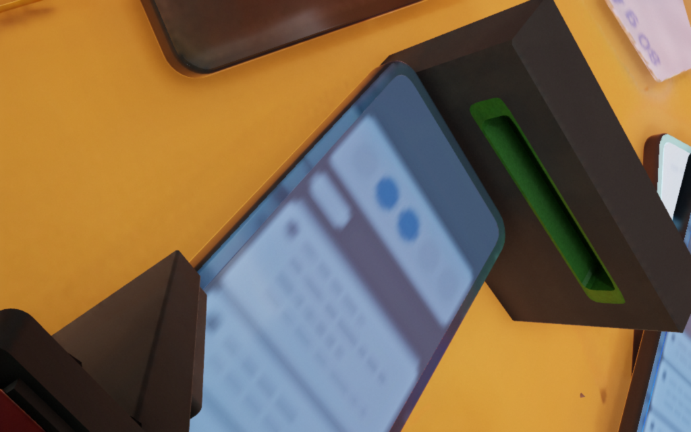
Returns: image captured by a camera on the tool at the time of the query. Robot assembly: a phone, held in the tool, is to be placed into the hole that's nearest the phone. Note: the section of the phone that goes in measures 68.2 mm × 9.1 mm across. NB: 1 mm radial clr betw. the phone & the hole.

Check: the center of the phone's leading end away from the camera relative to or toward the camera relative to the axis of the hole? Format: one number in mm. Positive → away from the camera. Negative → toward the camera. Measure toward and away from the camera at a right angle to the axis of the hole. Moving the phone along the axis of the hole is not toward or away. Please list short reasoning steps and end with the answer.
Leading end at (450, 148), hole at (550, 209)
Gap along the axis ≈ 4.4 mm
Pushed straight in, it lands at (457, 139)
Its miss has a component of 8.3 px toward the camera
Scale that way ≈ 2.13 px/mm
Offset = 8.3 / 2.13 = 3.9 mm
Answer: -3.9

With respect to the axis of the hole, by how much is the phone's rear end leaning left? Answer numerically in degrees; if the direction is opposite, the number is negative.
-2

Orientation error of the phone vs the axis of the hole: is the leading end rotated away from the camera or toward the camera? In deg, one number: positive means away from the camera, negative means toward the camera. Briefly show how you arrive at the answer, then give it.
Leading end at (450, 148)
50 mm back along its center line: (370, 260)
If it were straight, that would be at (359, 267)
The difference has a component of 11.1 px toward the camera
At about 1.74 px/mm, that's 11.1 / 1.74 = 6.4 mm
Its rear end leans asin(6.4 / 50) = 7° that way, so its leading end points away from the camera
Answer: 7

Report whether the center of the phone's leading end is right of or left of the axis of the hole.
Left

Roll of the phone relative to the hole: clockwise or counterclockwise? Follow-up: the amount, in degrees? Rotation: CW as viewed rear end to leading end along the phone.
Clockwise, 1°
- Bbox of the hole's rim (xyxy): [478, 114, 617, 290]
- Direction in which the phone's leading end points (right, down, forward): [0.50, -0.63, 0.59]
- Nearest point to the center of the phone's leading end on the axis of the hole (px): (544, 219)
